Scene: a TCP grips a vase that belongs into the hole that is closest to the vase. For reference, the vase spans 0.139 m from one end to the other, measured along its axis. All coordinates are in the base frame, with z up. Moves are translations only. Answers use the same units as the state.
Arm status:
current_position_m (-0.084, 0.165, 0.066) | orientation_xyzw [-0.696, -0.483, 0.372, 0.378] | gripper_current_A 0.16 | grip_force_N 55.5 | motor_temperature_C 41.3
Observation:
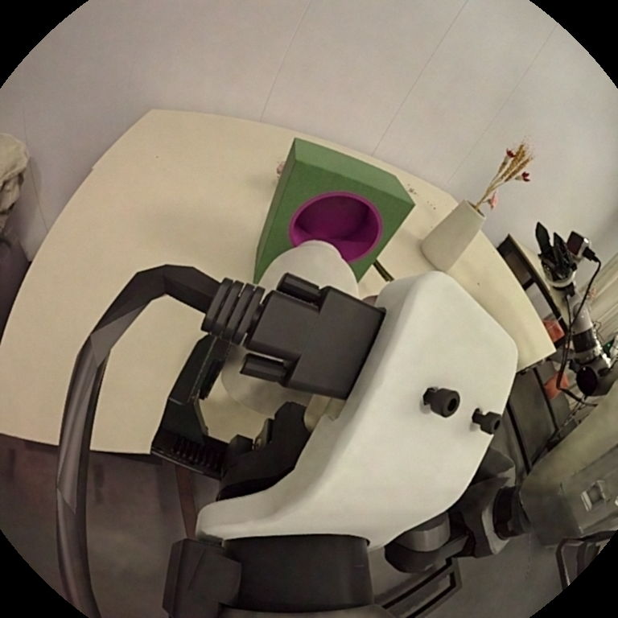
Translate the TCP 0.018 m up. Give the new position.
(-0.084, 0.165, 0.084)
